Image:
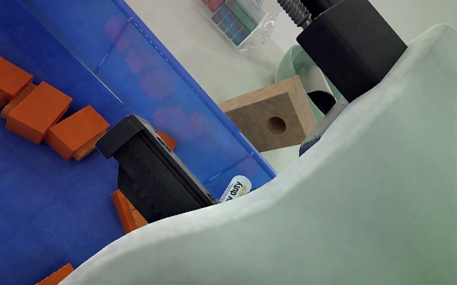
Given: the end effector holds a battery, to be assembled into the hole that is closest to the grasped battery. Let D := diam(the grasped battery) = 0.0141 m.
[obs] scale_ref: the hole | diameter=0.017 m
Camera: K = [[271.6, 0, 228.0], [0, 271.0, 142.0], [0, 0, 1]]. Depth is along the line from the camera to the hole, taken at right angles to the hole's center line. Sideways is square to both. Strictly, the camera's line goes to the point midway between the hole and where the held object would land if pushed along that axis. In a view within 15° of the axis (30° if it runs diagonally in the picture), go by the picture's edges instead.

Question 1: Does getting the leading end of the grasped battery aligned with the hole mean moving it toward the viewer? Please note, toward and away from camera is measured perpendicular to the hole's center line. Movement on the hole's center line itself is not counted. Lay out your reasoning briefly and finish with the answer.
Leading end at (242, 183), hole at (276, 125)
Gap along the axis ≈ 70.2 mm
Pushed straight in, it lands at (271, 132)
Its miss has a component of 8.1 px away from the viewer
Scale that way ≈ 0.97 px/mm
Offset = 8.1 / 0.97 = 8.4 mm
Answer: Yes

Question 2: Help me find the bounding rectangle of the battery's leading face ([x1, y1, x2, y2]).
[232, 174, 251, 191]

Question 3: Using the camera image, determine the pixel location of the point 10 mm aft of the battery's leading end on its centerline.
(236, 192)

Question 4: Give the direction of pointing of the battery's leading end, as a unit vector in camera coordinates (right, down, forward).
[0.37, -0.47, 0.80]

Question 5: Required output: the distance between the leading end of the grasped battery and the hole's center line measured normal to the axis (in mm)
8.3 mm
